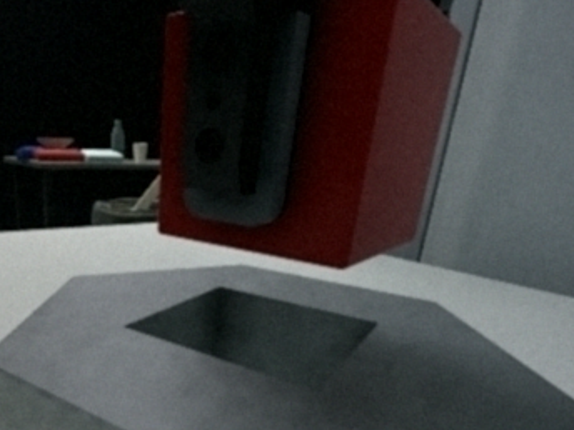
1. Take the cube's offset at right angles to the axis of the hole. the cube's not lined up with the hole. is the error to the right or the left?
to the right
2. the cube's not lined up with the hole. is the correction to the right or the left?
to the left
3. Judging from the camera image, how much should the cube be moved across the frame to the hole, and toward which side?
5.4 mm toward the left
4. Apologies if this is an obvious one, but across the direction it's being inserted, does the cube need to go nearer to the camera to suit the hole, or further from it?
nearer
